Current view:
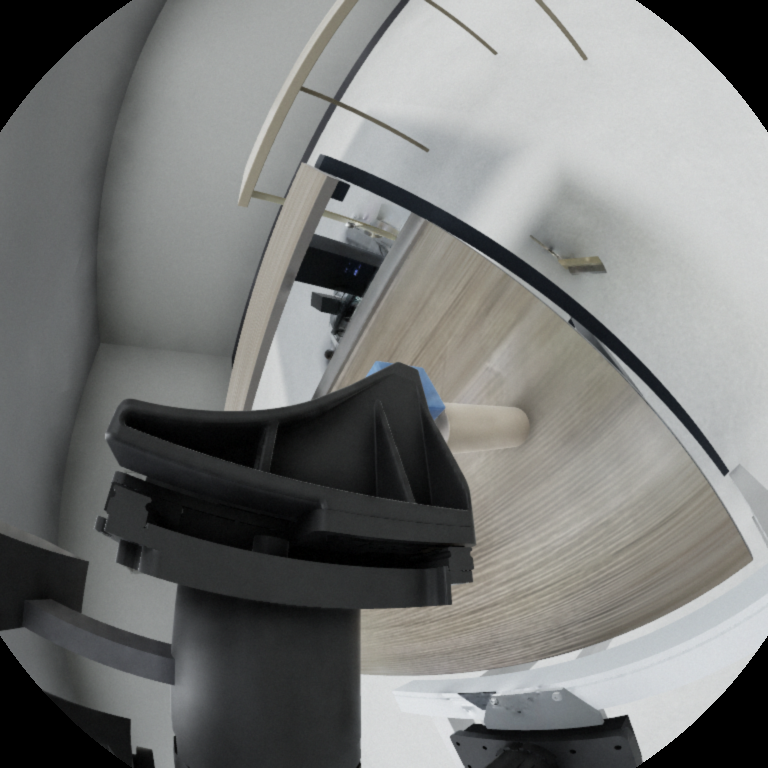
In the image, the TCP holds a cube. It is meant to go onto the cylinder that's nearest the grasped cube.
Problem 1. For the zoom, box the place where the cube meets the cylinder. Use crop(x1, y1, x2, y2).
crop(360, 360, 540, 540)
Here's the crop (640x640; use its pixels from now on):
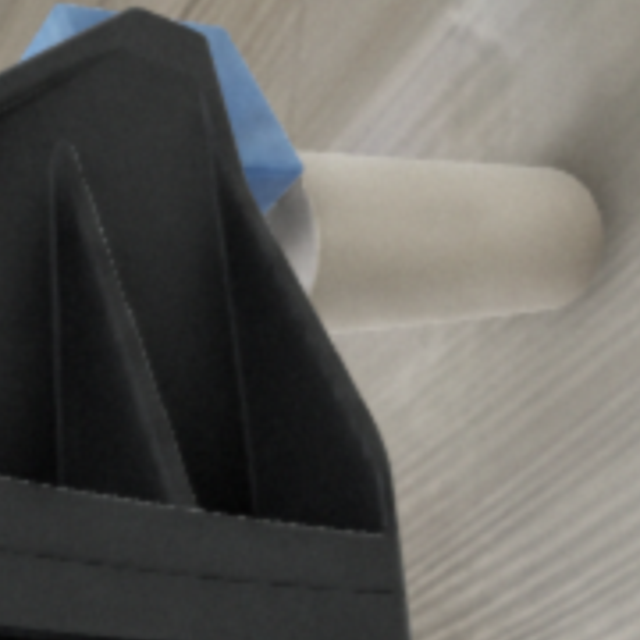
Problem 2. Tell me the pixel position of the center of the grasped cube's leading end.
(207, 161)
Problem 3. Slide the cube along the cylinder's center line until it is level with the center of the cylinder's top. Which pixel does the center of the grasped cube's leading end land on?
(263, 164)
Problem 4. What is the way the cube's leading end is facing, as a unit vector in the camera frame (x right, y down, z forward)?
[0.82, 0.08, 0.57]
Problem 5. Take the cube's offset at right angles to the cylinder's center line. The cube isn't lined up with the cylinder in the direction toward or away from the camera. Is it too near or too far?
Too near
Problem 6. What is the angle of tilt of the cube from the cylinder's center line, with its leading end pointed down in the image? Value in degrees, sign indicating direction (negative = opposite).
-0.3
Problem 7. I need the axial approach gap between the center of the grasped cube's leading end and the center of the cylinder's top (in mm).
11.4
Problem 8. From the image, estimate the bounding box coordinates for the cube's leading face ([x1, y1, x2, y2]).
[124, 23, 307, 296]
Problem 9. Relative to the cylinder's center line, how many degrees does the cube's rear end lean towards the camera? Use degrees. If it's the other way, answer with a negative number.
-0.6
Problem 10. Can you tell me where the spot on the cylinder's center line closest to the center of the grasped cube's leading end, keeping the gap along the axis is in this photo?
(189, 245)
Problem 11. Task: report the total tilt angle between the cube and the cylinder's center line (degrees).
0.7
